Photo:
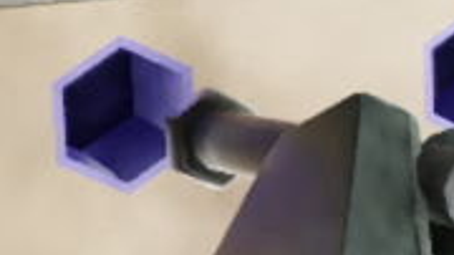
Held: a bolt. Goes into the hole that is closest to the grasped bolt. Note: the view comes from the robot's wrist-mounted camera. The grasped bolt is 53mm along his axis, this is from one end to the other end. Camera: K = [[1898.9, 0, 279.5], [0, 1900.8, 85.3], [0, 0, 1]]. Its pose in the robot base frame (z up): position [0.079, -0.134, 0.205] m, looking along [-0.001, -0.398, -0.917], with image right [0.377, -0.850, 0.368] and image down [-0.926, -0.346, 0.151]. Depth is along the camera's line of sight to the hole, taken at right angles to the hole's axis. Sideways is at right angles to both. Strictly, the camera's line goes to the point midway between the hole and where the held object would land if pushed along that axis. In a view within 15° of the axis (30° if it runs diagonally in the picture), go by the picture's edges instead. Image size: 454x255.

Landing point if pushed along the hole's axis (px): (193, 131)
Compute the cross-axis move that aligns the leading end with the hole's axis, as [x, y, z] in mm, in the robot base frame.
[-0.9, 6.9, 0.0]
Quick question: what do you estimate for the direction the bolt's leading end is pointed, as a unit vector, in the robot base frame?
[-0.11, -0.02, -0.99]
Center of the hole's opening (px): (125, 115)
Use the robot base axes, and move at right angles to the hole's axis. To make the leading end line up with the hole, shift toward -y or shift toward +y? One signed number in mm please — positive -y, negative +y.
-6.9
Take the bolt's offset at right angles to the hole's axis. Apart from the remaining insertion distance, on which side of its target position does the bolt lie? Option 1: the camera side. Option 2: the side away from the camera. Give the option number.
2
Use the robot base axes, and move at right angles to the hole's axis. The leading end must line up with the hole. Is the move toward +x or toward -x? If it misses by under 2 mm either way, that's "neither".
neither
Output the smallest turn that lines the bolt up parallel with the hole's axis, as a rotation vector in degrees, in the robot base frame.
[1, -6, 0]
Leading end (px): (204, 137)
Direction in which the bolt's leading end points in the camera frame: [-0.39, -0.04, 0.92]
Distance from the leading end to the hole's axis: 7.0 mm
